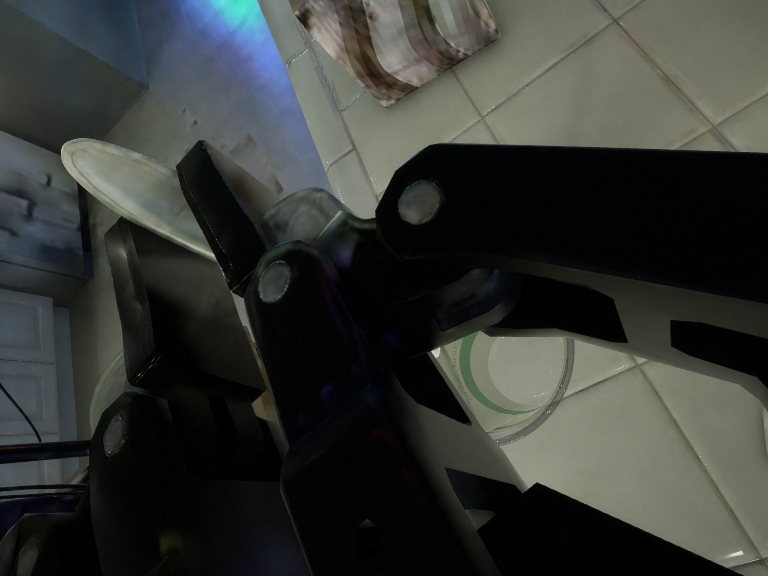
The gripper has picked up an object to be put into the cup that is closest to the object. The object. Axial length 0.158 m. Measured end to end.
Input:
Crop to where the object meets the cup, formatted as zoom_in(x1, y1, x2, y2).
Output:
zoom_in(280, 90, 700, 510)
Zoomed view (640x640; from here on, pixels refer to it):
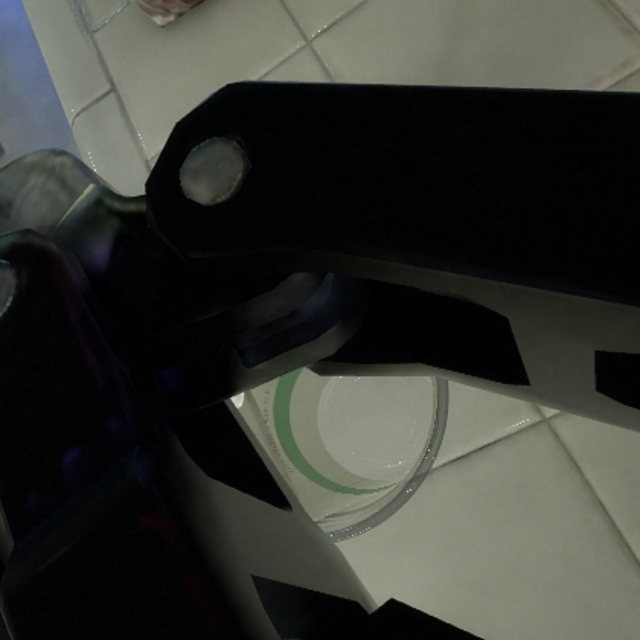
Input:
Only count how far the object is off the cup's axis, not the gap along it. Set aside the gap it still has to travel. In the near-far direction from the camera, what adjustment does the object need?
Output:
Move it nearer the camera.
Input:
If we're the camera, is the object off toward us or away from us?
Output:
away from us
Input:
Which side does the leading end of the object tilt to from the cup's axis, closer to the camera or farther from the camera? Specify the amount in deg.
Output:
Can't tell exactly from this view: probably between 3.0° closer and 27.0° farther. A closer look or another angle would help.
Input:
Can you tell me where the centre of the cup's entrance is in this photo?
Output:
[291, 391]
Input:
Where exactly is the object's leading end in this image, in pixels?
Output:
[236, 408]
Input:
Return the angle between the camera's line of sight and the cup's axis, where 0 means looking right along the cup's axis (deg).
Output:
21.5°
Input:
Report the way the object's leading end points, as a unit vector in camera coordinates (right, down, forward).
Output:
[0.44, 0.33, 0.84]
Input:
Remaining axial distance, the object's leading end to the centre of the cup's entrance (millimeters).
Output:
35 mm
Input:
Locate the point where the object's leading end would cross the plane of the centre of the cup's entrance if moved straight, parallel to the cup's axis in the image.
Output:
[281, 417]
